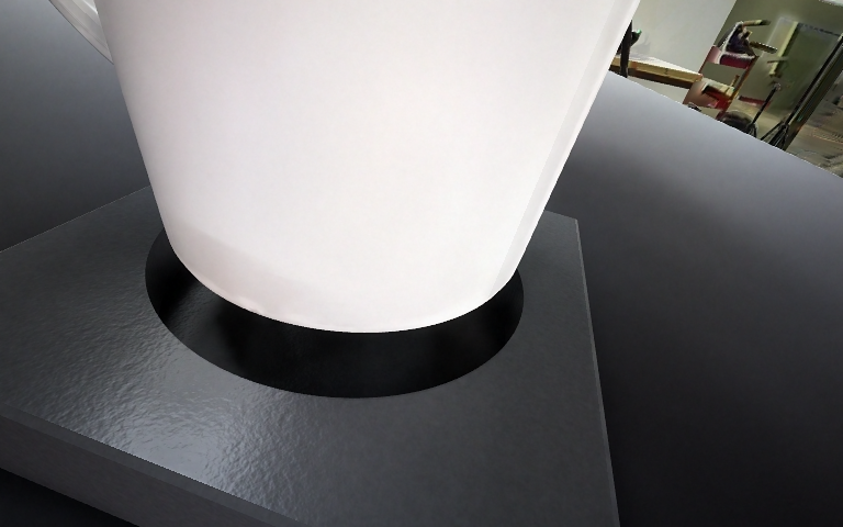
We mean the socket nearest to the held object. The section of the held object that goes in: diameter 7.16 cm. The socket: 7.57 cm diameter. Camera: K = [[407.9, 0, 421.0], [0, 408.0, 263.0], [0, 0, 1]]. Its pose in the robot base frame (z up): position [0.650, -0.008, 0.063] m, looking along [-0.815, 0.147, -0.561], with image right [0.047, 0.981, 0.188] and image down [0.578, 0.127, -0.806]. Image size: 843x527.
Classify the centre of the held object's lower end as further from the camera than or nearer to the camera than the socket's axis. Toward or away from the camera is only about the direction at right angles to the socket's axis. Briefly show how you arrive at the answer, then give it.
Leading end at [357, 221], socket at [353, 249]
Gap along the axis ≈ 5.2 mm
Pushed straight in, it lands at [354, 240]
Its miss has a component of 8.8 px further from the camera
Scale that way ≈ 2.49 px/mm
Offset = 8.8 / 2.49 = 3.5 mm
So: further
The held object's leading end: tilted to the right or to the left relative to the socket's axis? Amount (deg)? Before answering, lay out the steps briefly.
Leading end at [357, 221]
30 mm back along its center line: [370, 72]
If it were straight, that would be at [374, 73]
The difference has a component of 4.4 px to the left
At about 5.8 px/mm, that's 4.4 / 5.8 = 0.8 mm
Its tail end leans asin(0.8 / 30) = 2° that way, so its leading end points to the right
So: right, 2°
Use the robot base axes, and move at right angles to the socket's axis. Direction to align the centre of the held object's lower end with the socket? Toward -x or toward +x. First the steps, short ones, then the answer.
Move to the right ≈ -0.1 mm, along [-0.02, 1.00, 0.00]
Move further from the camera ≈ -3.5 mm, along [-1.00, -0.02, 0.00]
x: -0.1 × -0.02 + -3.5 × -1.0 = 3.5 mm
So: +x
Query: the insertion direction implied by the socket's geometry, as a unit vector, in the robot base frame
[0.00, 0.00, -1.00]
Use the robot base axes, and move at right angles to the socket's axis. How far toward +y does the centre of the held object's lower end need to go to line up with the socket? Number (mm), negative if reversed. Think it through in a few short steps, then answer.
Move to the right ≈ -0.1 mm, along [-0.02, 1.00, 0.00]
Move further from the camera ≈ -3.5 mm, along [-1.00, -0.02, 0.00]
y: -0.1 × 1.0 + -3.5 × -0.02 = 0.0 mm
So: 0.0
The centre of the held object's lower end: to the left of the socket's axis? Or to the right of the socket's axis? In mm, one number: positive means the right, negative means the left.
0.1
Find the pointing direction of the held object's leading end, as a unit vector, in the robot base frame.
[-0.01, 0.03, -1.00]
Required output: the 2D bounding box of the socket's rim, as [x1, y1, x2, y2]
[145, 174, 523, 397]
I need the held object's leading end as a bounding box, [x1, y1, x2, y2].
[174, 157, 513, 337]
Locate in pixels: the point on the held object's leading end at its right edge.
[508, 237]
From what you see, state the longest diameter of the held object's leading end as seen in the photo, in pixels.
341 px
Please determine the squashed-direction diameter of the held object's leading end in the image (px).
178 px
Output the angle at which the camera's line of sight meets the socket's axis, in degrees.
56°
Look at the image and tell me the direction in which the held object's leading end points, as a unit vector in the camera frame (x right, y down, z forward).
[-0.16, 0.81, 0.57]
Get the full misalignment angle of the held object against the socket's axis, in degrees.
1°
